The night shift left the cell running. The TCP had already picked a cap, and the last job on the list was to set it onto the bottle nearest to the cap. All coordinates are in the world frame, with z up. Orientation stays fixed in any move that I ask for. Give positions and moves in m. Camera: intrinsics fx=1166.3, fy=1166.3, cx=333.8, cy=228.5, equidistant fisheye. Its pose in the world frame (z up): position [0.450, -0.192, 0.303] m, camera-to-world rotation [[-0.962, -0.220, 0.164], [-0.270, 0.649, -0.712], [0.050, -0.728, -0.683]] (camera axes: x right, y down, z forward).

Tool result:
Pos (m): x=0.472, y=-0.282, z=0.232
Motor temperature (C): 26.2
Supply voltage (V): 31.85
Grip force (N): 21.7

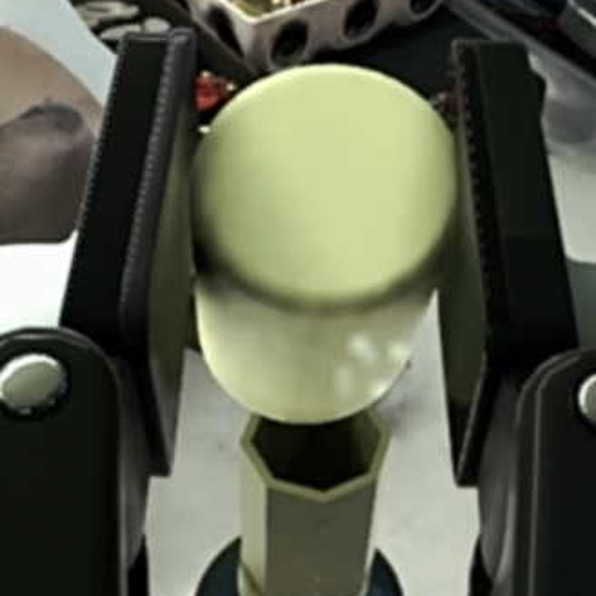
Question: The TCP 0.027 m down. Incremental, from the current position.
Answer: x=0.000, y=0.000, z=-0.027
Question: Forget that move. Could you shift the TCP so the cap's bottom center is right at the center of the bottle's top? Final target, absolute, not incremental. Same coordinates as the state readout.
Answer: x=0.471, y=-0.287, z=0.204
